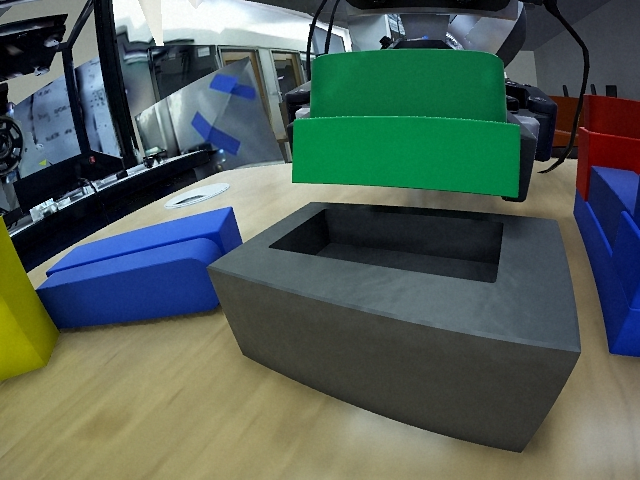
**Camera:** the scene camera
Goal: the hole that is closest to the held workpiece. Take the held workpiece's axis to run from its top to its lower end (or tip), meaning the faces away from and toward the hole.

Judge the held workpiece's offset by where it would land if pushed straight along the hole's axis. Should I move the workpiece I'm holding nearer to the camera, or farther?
I should move it nearer.

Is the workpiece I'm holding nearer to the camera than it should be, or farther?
It's farther than it should be.

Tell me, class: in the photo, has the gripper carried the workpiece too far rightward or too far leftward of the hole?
It has carried it too far rightward.

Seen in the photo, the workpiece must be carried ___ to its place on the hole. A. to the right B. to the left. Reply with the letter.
B

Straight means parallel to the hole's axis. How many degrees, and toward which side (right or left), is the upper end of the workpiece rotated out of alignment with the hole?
8° to the right

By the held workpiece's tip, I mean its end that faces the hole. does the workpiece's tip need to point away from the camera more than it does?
yes

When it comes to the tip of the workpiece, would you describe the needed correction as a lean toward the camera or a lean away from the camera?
Away

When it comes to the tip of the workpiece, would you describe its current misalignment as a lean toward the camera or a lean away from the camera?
Toward
